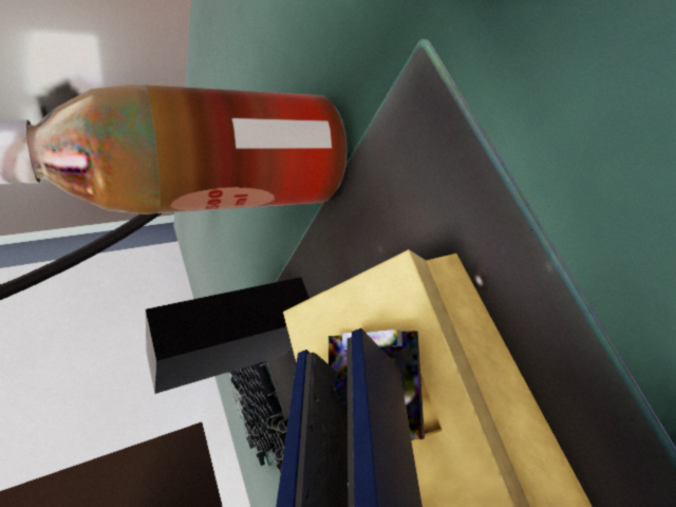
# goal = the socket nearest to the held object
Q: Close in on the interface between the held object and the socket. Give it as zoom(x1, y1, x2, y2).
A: zoom(220, 217, 510, 507)
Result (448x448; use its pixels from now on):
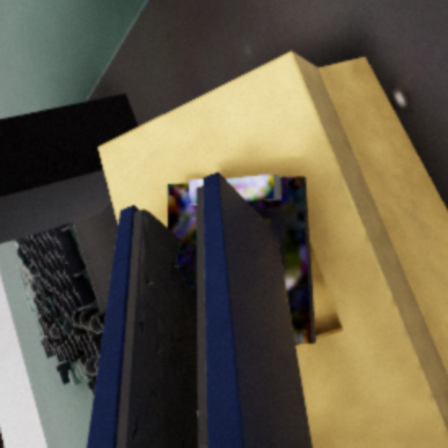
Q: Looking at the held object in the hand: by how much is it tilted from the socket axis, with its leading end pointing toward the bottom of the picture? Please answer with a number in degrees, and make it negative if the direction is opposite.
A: 1.0
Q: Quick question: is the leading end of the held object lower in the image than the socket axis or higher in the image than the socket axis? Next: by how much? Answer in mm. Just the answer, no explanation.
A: 4.2 mm higher
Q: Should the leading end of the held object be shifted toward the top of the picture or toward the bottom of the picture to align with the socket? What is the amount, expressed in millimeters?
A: 4.2 mm down
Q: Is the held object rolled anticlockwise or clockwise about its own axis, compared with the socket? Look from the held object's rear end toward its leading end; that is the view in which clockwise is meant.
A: clockwise
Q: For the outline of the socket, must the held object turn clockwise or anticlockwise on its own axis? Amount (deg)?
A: 18.1° anticlockwise
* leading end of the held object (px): [238, 256]
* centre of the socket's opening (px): [245, 273]
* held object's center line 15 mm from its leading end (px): [212, 258]
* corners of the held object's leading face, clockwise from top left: [172, 184], [305, 177], [316, 342], [174, 333]
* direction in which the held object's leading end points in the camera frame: [0.48, 0.23, 0.85]
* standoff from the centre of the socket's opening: 4.1 mm
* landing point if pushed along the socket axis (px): [245, 256]
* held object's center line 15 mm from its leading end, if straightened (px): [211, 260]
